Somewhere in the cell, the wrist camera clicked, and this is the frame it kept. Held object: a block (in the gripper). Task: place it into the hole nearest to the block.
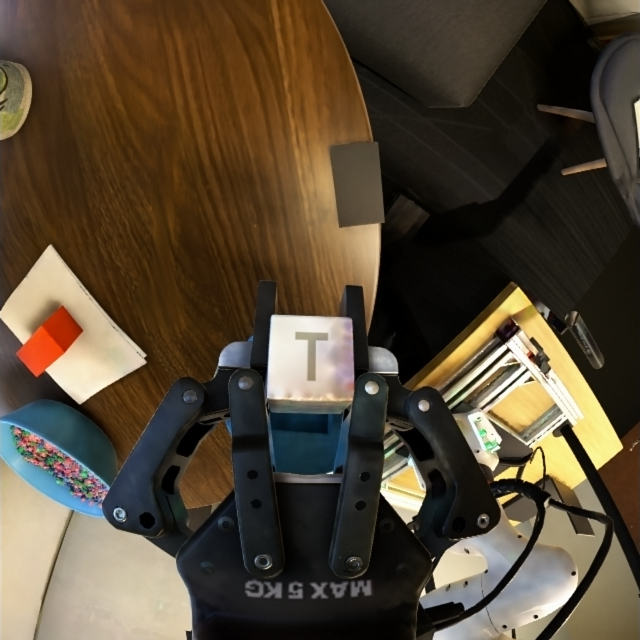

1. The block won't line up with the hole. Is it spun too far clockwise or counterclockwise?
It's spun 3° too far counterclockwise.

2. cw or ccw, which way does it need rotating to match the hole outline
cw

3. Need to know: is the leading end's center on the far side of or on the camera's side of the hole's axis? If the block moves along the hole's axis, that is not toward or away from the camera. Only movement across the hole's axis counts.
far side

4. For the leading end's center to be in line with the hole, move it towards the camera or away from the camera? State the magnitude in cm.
towards, 0.22 cm

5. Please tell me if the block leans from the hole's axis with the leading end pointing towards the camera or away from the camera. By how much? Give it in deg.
away, 10 degrees

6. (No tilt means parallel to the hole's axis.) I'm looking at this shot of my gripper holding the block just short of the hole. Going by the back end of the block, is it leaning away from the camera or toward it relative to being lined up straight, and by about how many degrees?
Toward the camera, 10°
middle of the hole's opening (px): [300, 399]
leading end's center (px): [306, 377]
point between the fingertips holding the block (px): [310, 294]
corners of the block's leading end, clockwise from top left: [273, 342], [340, 344], [341, 414], [270, 412]
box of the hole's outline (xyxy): [265, 367, 333, 434]
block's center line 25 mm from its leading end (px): [309, 360]
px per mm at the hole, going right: 2.1
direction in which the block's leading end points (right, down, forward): [-0.08, 0.41, 0.91]
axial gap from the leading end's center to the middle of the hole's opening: 2.12 cm
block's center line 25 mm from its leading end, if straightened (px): [313, 349]
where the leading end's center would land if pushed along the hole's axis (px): [302, 395]
